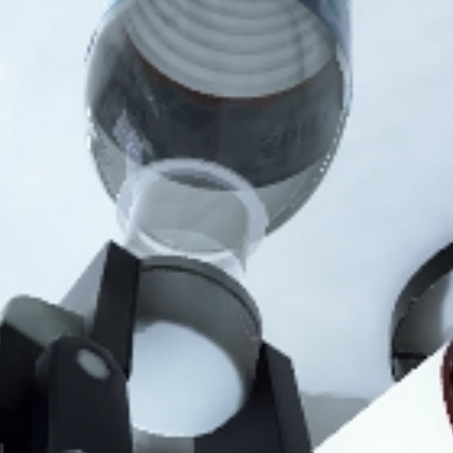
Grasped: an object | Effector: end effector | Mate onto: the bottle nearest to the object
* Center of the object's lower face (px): [179, 320]
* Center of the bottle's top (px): [190, 220]
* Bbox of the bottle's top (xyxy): [115, 163, 267, 272]
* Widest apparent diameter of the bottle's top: 153 px
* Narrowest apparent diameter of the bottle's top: 107 px
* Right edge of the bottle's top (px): [266, 235]
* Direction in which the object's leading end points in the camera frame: [0.19, -0.52, 0.83]
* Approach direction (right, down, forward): [0.15, -0.64, 0.76]
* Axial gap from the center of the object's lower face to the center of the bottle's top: 29 mm
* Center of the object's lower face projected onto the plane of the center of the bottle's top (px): [200, 208]
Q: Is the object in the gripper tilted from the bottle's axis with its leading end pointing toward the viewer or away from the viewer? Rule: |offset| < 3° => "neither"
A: Away
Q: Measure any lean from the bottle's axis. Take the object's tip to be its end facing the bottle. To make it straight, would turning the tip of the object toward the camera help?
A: Yes
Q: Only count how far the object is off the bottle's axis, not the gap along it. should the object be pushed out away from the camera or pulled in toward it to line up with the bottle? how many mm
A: pushed out away from the camera, 4 mm
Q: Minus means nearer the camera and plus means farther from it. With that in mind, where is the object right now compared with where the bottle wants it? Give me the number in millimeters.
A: -4 mm
